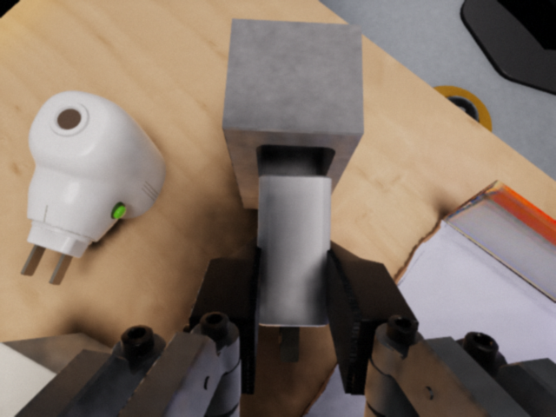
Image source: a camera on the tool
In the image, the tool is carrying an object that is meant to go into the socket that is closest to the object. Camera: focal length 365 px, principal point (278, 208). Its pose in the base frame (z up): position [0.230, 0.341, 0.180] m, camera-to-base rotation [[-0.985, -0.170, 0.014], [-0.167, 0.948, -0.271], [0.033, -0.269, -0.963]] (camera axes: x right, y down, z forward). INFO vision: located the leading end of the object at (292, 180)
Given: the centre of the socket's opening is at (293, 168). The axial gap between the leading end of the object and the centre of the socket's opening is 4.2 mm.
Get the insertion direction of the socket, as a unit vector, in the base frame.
[0.13, -0.99, 0.00]

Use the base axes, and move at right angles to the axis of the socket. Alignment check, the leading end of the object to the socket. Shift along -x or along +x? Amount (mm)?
0.0 mm

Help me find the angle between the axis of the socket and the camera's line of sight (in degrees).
68°

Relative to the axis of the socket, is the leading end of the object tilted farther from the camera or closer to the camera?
closer

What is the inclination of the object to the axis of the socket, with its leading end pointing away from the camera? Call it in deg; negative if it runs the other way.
-13

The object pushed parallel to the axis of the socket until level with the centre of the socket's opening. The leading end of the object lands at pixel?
(292, 169)

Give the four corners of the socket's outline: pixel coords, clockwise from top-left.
(255, 144), (337, 147), (321, 186), (259, 184)

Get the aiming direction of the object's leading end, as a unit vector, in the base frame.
[0.15, -0.96, 0.23]

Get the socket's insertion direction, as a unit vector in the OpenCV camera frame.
[0.04, -0.96, 0.27]

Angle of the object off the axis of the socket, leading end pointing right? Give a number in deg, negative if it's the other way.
-1
